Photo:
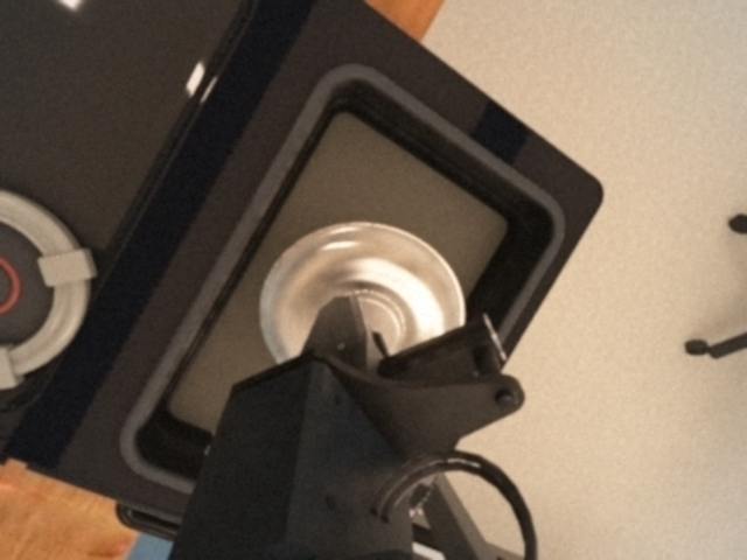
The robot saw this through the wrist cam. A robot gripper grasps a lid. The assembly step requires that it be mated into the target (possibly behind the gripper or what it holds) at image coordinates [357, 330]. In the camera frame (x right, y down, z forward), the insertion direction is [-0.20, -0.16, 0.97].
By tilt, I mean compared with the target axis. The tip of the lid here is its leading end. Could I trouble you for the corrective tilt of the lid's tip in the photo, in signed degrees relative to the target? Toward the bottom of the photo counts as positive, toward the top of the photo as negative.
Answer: +14°

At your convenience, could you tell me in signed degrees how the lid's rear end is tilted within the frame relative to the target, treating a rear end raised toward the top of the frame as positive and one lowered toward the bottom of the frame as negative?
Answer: -14°

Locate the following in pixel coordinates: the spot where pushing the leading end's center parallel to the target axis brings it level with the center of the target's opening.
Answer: [356, 312]

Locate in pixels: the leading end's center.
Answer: [362, 320]

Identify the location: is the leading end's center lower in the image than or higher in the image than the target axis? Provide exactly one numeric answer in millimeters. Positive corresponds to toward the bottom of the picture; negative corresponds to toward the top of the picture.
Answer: -10

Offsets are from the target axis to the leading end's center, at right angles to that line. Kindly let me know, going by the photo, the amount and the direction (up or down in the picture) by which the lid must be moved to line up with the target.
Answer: Down, 10 mm

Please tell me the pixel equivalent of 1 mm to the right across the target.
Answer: 1.9

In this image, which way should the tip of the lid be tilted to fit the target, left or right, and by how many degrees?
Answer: Left, 12 degrees

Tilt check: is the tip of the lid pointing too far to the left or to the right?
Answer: right
